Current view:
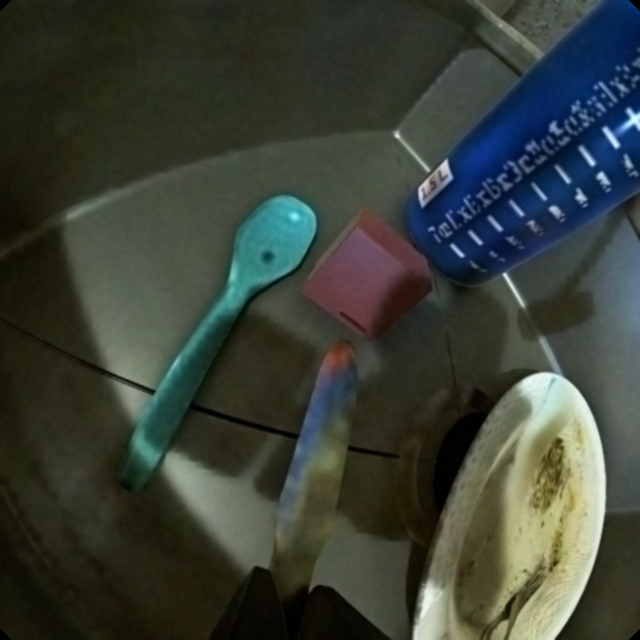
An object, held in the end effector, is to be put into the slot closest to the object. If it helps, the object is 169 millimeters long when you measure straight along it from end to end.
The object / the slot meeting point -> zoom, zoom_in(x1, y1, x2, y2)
zoom_in(240, 240, 440, 440)
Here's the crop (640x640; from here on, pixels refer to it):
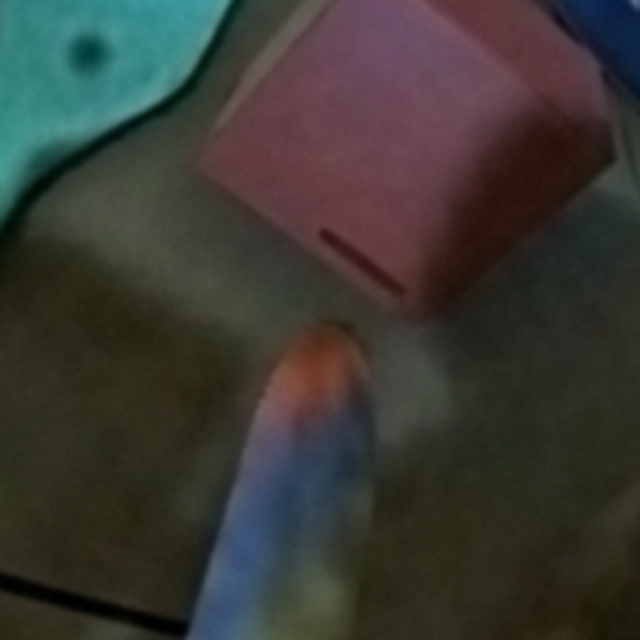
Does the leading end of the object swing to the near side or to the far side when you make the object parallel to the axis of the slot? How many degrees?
Near side, 0.1 deg
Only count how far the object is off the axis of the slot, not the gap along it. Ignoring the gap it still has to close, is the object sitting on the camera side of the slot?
No
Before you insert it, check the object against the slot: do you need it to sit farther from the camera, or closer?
Closer
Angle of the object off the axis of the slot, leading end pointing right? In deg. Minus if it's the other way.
-0.8
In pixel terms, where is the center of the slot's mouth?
(362, 263)
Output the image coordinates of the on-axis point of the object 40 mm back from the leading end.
(285, 573)
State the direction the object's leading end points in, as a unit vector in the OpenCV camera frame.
[0.21, -0.57, 0.79]
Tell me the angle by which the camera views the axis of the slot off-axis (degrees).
36.2 deg
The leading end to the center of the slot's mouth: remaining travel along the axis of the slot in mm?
13 mm
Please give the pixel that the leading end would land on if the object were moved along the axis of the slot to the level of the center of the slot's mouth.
(357, 278)
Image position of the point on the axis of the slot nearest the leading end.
(349, 318)
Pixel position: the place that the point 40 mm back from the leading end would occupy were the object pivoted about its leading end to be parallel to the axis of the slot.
(280, 572)
